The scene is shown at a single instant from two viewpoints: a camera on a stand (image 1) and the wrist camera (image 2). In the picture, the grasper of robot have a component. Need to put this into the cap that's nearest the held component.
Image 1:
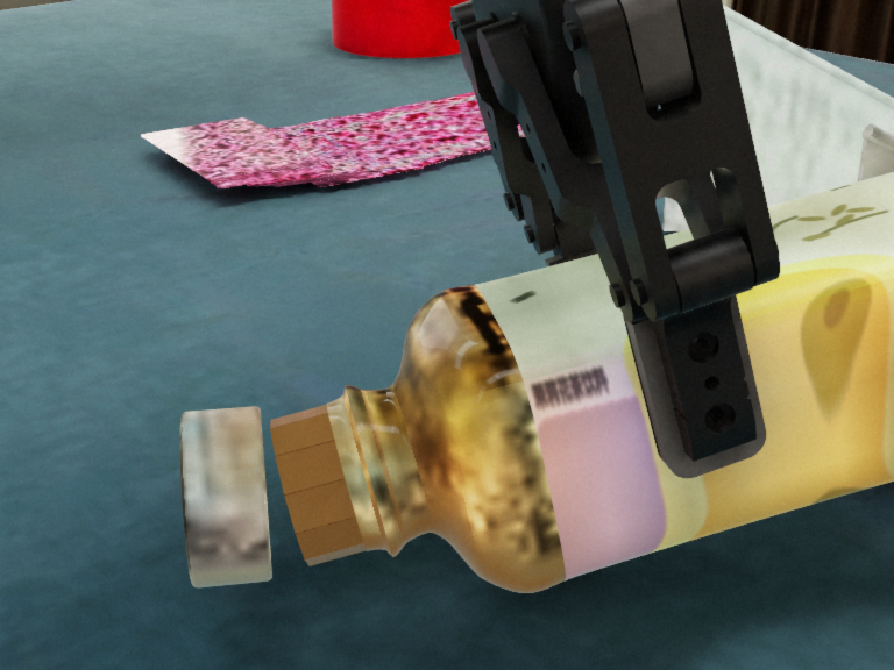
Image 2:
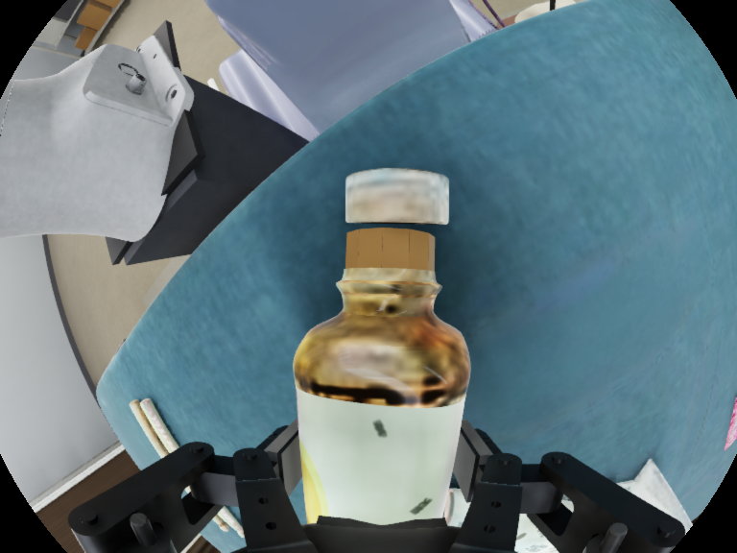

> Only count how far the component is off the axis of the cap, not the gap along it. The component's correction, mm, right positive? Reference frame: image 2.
2.5 mm
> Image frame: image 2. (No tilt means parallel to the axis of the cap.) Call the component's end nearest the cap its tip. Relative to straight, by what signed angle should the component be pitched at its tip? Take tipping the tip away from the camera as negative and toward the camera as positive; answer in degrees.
+12°
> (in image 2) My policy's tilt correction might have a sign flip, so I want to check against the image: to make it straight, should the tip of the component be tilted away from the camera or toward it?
The tip should be tilted toward the camera.
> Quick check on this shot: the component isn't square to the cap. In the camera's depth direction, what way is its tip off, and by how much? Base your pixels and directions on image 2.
Away from the camera, 12°
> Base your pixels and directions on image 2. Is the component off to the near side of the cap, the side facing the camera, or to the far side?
near
